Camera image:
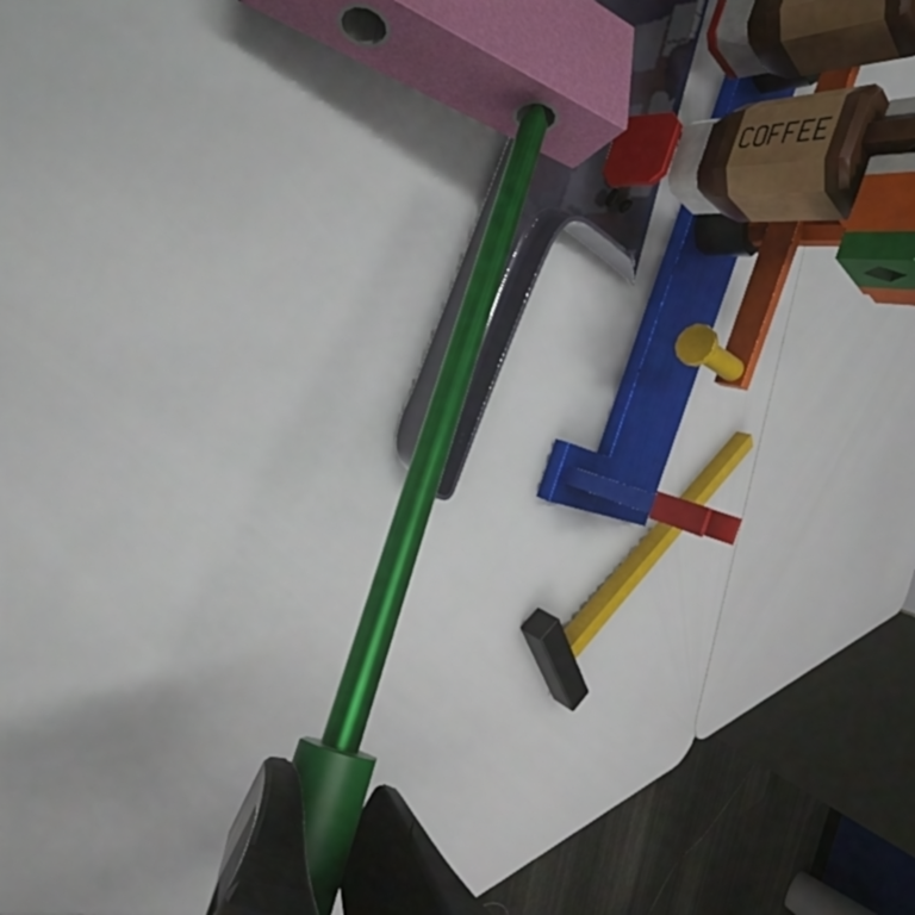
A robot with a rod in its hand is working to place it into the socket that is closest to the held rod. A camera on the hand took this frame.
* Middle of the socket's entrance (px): [535, 117]
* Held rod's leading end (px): [538, 108]
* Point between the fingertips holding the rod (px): [313, 814]
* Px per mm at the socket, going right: 2.9
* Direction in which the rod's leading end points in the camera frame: [0.27, -0.90, 0.34]
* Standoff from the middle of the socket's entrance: 3.1 mm
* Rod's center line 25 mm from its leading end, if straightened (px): [532, 175]
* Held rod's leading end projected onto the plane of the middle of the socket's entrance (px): [539, 100]
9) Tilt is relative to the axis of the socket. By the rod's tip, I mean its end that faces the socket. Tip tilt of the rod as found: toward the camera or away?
As found, the tip is tilted 10° away from the camera.
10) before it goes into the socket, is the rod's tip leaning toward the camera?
no
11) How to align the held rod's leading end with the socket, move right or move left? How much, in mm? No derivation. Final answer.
0.8 mm left
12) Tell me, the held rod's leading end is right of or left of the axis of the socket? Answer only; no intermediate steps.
Right
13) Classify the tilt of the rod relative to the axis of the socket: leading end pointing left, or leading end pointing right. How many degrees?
9° right
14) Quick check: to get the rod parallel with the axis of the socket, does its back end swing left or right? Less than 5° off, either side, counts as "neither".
Right
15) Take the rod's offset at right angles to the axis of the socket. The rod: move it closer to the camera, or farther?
Farther
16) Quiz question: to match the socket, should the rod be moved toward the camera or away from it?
Away from it
